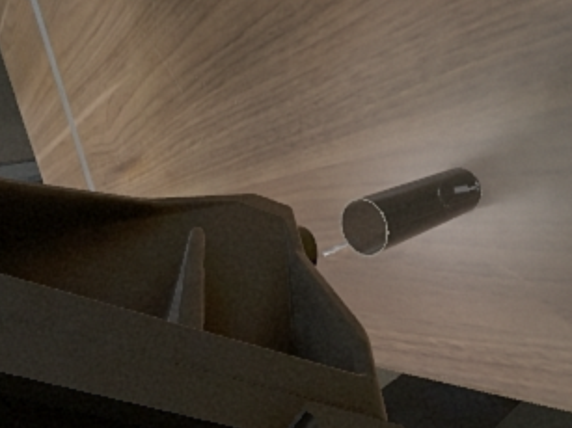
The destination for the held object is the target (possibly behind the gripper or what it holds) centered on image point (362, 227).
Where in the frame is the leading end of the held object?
(299, 253)

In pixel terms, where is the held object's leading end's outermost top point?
(294, 226)

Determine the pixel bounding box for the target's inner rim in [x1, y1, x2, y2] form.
[341, 200, 386, 255]

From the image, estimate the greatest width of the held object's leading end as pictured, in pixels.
56 px

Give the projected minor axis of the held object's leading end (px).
36 px

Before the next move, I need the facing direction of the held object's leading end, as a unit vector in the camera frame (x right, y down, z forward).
[0.80, -0.05, 0.59]

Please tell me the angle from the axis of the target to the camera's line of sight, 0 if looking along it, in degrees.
43°

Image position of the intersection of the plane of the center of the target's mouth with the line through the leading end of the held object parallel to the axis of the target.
(358, 230)

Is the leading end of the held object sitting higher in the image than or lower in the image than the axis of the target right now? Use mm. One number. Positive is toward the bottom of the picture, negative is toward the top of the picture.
0.3

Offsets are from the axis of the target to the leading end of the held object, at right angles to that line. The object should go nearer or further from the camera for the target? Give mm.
Nearer, 1.9 mm.

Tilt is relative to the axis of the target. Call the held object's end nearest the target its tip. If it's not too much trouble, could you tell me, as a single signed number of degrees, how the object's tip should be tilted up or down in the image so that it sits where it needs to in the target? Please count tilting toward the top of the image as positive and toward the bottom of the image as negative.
+14°

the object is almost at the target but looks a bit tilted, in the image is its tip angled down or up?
its tip is angled down.
